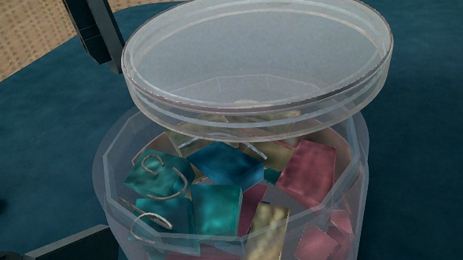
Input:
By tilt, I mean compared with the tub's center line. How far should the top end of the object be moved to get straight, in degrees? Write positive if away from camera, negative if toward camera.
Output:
+4°
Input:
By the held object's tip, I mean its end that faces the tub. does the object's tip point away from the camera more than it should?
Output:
yes
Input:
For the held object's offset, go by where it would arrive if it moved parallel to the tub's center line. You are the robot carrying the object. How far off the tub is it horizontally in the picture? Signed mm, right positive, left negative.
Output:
+14 mm
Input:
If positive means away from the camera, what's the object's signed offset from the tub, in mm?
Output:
+27 mm
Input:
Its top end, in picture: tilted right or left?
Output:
right
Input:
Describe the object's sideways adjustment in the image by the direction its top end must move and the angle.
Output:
Left, 3°
